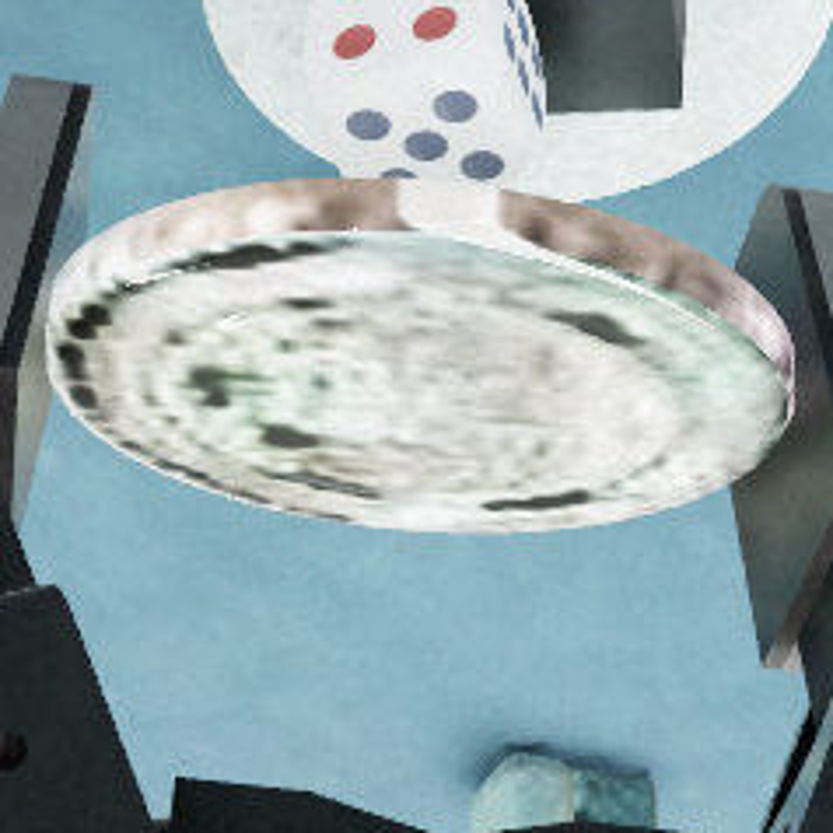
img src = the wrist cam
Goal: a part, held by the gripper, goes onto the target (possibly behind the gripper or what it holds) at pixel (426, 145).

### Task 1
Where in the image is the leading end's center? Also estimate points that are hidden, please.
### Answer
(416, 365)
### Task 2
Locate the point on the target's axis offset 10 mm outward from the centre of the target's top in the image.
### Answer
(422, 235)
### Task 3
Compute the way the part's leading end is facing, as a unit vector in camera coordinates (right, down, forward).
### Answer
[0.08, -0.89, 0.44]
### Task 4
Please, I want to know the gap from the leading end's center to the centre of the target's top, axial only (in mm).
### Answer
19.7 mm
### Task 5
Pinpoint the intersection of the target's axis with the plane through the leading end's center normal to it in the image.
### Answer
(419, 329)
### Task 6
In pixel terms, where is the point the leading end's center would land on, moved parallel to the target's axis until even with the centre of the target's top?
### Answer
(423, 182)
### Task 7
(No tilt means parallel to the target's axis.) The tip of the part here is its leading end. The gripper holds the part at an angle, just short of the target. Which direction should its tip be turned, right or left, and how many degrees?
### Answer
Left, 2 degrees
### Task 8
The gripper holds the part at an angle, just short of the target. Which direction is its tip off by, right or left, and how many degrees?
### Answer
Right, 2 degrees
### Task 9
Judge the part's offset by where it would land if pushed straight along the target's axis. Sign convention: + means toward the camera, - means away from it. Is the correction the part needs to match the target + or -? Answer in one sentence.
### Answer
The correction is +.
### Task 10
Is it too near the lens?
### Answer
No
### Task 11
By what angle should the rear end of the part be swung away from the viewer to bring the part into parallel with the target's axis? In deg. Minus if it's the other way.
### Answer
-11
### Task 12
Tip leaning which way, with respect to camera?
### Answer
Toward the camera.
